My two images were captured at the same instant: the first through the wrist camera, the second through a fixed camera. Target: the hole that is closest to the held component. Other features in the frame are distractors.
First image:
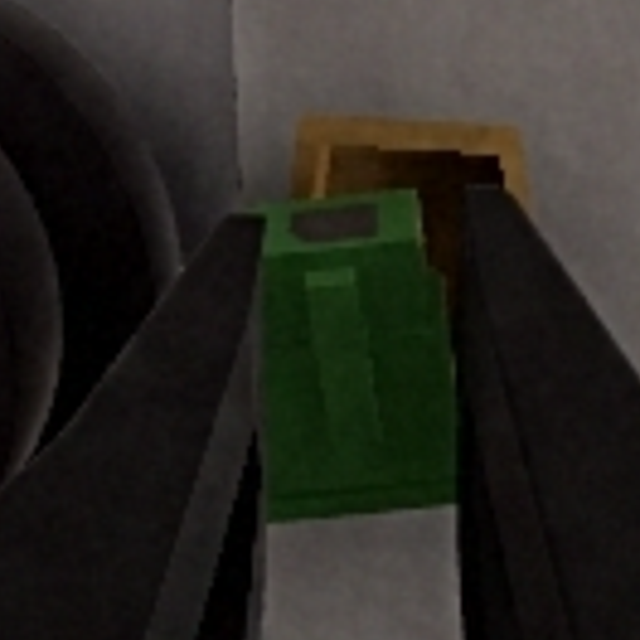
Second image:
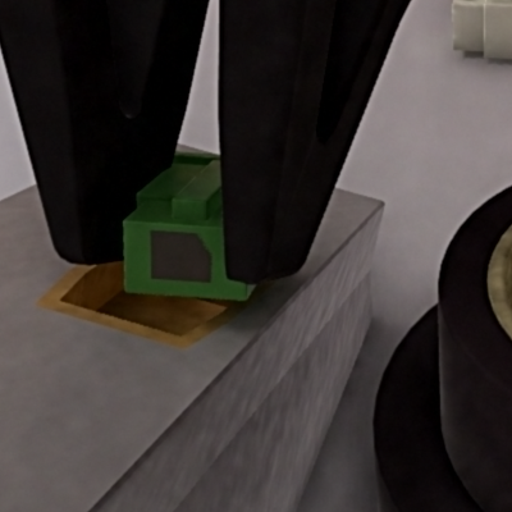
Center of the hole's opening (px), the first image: [409, 284]
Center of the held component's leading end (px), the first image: [349, 321]
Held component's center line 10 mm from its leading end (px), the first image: [347, 398]
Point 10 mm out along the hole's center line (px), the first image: [385, 360]
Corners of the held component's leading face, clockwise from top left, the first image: [229, 204], [430, 181], [462, 429], [275, 448]
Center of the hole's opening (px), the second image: [166, 282]
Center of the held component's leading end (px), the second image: [213, 266]
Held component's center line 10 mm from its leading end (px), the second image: [213, 175]
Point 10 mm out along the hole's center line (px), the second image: [182, 193]
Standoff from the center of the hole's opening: 2.3 mm
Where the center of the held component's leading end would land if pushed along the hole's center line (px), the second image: [209, 285]
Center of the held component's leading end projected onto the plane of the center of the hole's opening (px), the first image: [355, 305]
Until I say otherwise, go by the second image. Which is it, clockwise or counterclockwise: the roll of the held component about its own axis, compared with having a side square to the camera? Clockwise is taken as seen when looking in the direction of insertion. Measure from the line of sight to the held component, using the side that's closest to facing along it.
Clockwise
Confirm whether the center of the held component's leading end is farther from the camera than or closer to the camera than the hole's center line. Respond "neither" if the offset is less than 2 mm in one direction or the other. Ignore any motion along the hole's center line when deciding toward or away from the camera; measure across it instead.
neither
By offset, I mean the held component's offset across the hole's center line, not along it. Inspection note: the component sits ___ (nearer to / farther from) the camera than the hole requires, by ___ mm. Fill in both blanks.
Farther from, 0.7 mm
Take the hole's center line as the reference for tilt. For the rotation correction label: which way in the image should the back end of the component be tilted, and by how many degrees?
Right, 10°
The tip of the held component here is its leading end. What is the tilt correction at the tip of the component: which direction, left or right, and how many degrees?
Left, 10°
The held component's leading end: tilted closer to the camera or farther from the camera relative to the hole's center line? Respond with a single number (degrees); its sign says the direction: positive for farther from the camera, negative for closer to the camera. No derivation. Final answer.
-2
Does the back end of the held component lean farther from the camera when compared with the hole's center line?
Yes
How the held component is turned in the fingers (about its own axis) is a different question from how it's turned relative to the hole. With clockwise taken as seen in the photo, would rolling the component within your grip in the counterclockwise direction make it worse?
Yes
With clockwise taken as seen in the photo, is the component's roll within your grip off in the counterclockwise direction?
Yes
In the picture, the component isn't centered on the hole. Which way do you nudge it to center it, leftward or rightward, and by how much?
Leftward, 4.4 mm
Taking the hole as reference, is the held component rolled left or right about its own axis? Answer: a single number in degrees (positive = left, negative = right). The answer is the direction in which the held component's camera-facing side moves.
-7
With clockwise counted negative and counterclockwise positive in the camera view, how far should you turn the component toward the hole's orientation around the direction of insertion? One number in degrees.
-7°
